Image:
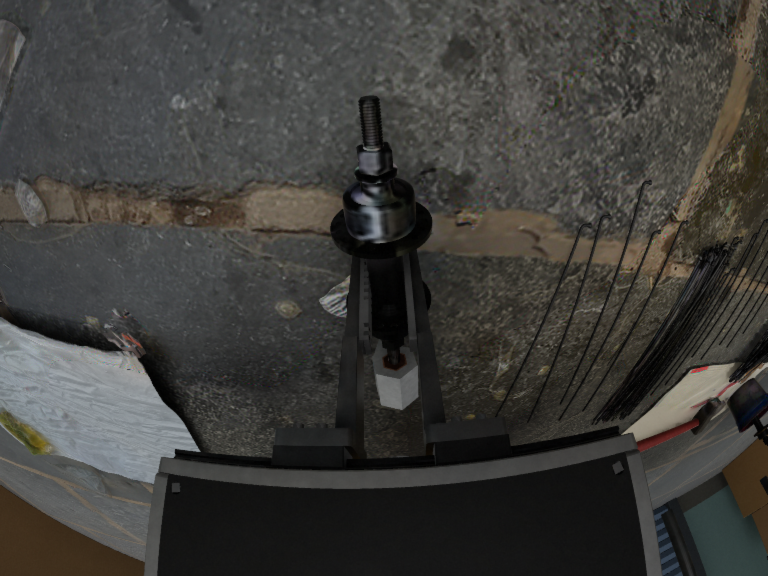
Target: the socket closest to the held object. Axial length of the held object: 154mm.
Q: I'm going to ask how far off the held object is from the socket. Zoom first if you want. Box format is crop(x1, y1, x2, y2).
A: crop(340, 290, 460, 410)
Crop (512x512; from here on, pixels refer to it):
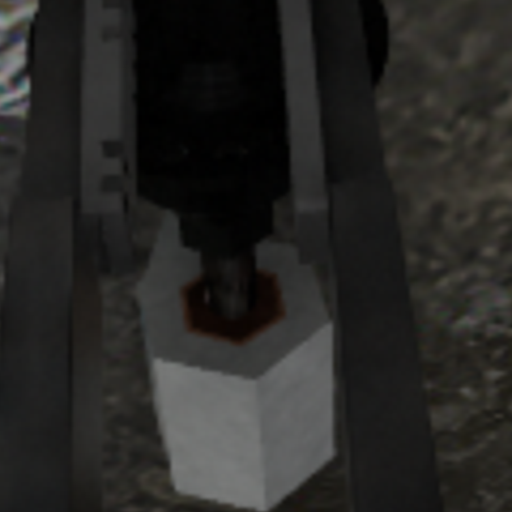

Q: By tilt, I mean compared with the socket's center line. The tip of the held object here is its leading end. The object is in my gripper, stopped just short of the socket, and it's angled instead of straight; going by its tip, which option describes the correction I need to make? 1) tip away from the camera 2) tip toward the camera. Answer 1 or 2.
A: 2

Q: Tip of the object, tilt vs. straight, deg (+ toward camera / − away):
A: -6°

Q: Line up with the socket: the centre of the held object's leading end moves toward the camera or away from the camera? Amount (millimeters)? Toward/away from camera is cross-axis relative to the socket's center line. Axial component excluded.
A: away, 5.1 mm

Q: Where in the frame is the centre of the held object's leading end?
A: (232, 300)

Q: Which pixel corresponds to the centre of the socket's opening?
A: (232, 302)

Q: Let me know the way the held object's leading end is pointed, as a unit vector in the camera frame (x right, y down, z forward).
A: [0.08, 0.71, 0.70]

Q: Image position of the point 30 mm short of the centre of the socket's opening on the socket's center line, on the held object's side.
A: (219, 161)

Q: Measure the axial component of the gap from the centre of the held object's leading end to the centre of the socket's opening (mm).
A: 6.7 mm

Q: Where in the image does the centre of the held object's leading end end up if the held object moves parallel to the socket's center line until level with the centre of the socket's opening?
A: (234, 328)
